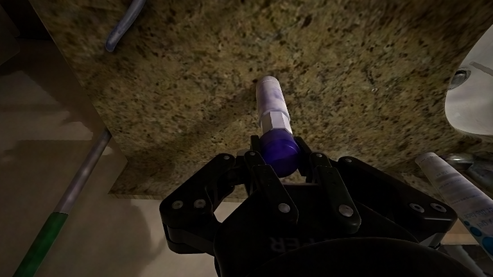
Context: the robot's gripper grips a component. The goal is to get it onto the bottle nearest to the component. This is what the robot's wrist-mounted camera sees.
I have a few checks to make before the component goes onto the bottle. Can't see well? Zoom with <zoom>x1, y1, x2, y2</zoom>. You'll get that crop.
<zoom>230, 90, 330, 190</zoom>
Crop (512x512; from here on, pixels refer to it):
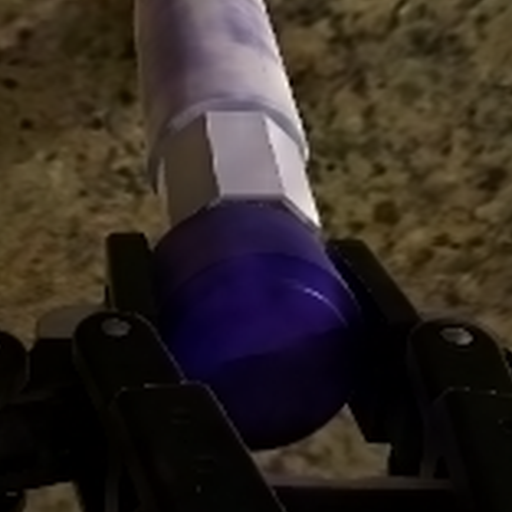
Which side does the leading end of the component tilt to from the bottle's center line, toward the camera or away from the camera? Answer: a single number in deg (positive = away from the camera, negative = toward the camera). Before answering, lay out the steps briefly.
If it were straight, the component would be seen about 47° from end-on
It's seen about 27° from end-on
Its rear end leans 47 - 27 = 20° toward the camera, so its leading end points away from the camera
=> 20
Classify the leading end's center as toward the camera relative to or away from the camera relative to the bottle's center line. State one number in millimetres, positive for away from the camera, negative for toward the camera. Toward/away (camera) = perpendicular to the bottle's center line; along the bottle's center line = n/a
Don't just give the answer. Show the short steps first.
Leading end at [232, 289], bottle at [242, 252]
Gap along the axis ≈ 9.4 mm
Pushed straight on, it lands at [226, 255]
Its miss has a component of 0.5 px away from the camera
Scale that way ≈ 3.59 px/mm
Offset = 0.5 / 3.59 = 0.1 mm
=> 0.1
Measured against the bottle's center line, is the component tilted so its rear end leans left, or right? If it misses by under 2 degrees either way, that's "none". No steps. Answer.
right
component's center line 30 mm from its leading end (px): [264, 368]
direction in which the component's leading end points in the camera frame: [-0.02, -0.38, 0.93]
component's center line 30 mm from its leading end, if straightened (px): [254, 419]
